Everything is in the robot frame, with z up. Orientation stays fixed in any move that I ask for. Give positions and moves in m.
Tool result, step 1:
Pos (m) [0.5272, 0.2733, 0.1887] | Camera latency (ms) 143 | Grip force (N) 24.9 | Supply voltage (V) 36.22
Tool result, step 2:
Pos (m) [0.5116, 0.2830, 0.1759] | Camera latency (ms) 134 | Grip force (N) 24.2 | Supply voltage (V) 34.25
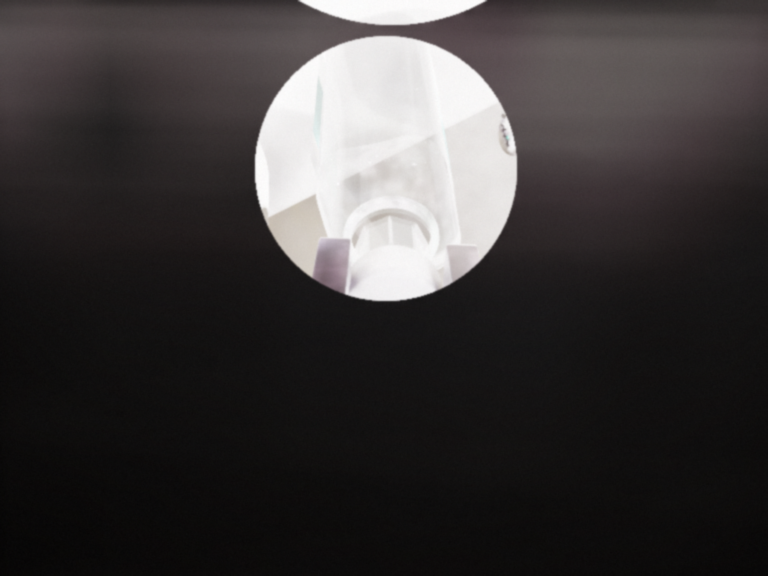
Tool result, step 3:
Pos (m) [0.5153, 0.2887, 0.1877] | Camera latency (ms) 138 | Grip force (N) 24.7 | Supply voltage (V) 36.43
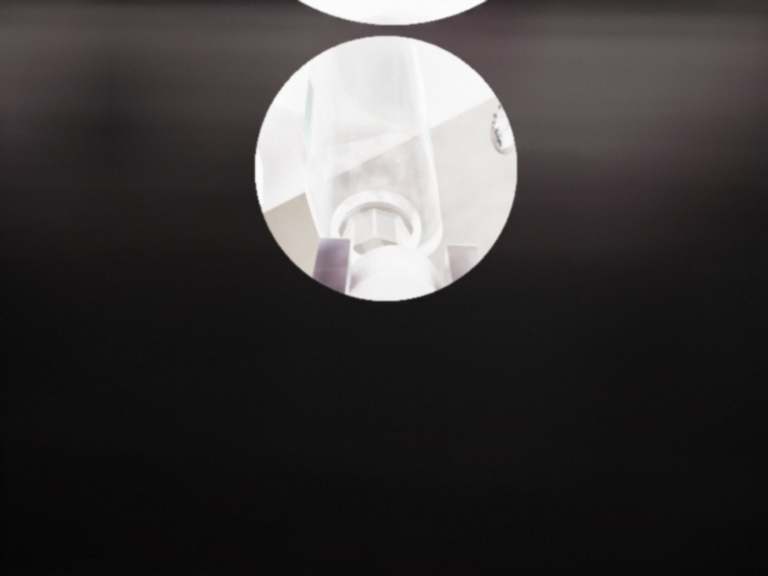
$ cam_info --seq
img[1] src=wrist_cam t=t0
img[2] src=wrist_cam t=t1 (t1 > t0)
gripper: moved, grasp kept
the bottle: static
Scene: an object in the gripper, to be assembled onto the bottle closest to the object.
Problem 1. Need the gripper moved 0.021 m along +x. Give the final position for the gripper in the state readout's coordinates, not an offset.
[0.5363, 0.2887, 0.1877]
